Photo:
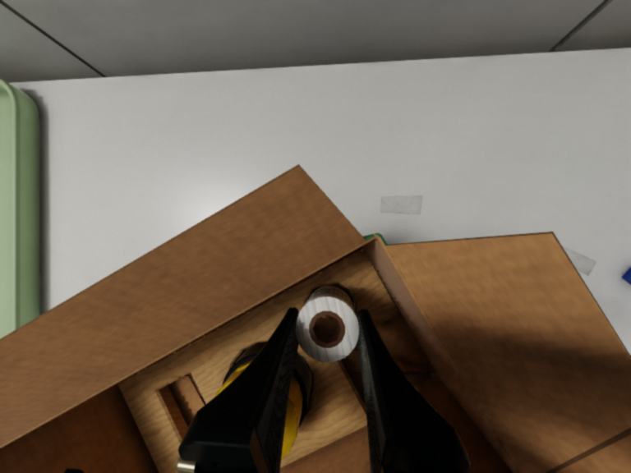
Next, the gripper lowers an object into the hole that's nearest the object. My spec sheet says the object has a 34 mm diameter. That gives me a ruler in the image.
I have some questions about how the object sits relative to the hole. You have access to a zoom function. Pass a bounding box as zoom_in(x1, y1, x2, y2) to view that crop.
zoom_in(260, 250, 370, 360)
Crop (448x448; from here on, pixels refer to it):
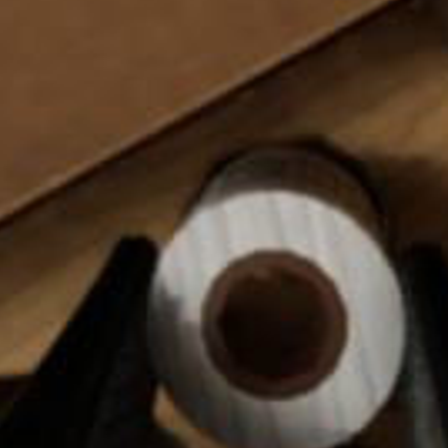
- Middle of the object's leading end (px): (284, 245)
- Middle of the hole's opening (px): (287, 241)
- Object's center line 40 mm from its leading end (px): (275, 310)
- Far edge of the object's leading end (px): (274, 343)
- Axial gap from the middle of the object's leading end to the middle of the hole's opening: 3.8 mm
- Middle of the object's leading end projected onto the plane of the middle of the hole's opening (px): (285, 239)
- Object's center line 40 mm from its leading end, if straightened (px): (275, 329)
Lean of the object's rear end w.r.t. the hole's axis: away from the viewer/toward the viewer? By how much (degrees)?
Toward, 4°
